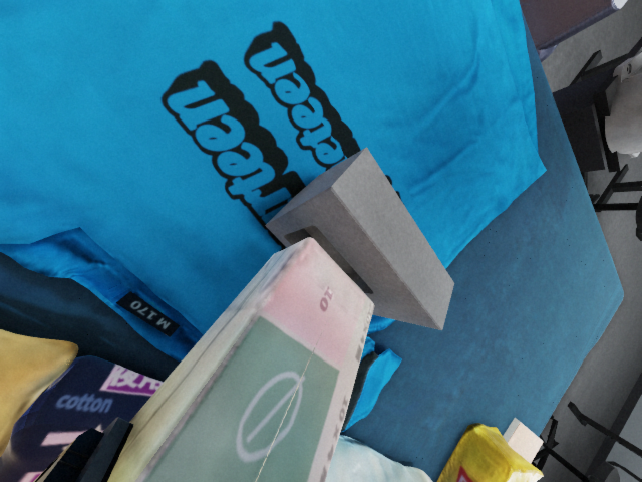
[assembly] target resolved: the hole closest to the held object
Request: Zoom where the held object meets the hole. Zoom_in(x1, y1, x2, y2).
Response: zoom_in(150, 142, 490, 482)
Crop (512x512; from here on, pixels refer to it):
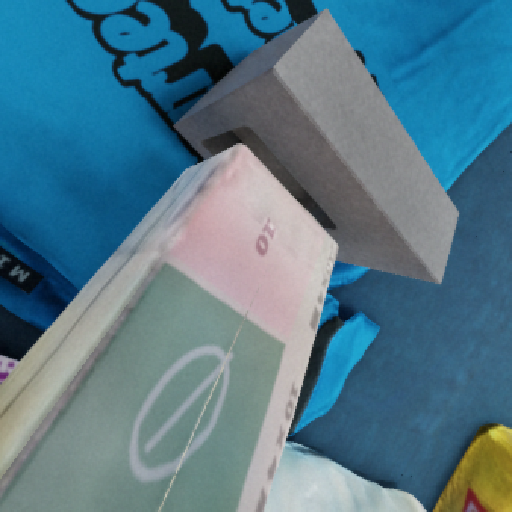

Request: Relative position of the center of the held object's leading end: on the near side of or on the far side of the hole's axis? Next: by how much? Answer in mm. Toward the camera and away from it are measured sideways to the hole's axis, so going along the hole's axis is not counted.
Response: Near side, 6.3 mm

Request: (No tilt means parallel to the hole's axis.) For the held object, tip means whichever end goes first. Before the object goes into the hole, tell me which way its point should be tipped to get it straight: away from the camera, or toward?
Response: Toward

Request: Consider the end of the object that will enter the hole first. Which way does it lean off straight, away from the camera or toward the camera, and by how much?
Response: Away from the camera, 12°

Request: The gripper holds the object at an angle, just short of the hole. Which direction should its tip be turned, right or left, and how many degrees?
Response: Right, 5 degrees

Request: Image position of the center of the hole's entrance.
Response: (266, 183)

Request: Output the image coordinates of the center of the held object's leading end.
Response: (261, 203)

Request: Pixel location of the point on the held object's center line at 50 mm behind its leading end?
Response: (212, 297)

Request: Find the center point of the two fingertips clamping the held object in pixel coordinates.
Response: (74, 501)

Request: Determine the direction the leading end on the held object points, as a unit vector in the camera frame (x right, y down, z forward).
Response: [0.41, -0.64, 0.65]

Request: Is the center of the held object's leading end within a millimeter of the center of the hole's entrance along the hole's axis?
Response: No

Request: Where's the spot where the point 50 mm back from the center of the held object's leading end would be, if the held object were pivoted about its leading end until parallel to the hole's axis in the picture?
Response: (201, 294)

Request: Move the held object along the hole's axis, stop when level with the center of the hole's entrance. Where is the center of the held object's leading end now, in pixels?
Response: (275, 183)
